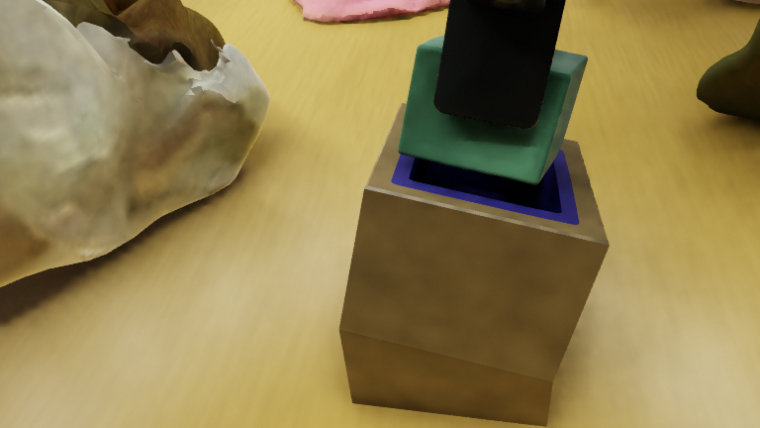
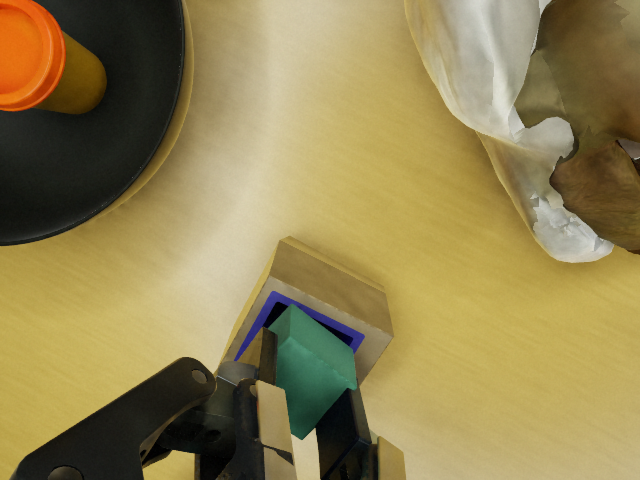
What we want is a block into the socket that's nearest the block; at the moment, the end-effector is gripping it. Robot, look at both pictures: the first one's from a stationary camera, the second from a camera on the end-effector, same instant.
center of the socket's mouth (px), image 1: (486, 164)
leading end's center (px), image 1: (483, 152)
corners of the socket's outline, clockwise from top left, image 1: (425, 123), (551, 152), (564, 215), (408, 179)
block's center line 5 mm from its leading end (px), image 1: (487, 133)
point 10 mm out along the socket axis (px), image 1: (497, 127)
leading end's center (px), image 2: (298, 352)
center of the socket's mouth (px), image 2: (297, 351)
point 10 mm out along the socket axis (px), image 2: (295, 365)
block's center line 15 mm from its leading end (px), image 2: (298, 374)
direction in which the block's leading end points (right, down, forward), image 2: [-0.05, -0.35, 0.93]
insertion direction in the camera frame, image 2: [0.03, -0.36, 0.93]
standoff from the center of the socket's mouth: 3.0 mm
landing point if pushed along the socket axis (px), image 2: (298, 348)
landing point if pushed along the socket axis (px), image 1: (480, 163)
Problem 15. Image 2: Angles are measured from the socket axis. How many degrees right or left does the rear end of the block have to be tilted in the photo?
4° left.
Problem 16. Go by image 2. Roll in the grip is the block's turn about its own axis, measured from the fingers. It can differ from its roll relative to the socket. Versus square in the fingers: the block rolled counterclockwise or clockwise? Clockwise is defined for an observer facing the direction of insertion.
clockwise
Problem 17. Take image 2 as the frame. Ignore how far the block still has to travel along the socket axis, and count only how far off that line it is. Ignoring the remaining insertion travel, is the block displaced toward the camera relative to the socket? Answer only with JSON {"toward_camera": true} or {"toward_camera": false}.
{"toward_camera": true}
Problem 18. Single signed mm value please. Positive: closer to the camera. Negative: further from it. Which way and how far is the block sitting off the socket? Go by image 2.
1.7
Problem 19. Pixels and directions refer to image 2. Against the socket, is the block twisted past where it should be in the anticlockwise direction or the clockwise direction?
clockwise
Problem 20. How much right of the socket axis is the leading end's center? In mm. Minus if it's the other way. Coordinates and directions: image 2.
0.2
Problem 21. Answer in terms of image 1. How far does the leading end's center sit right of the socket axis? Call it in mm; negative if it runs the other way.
-1.7
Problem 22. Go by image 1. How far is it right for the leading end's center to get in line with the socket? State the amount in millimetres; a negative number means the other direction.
1.7
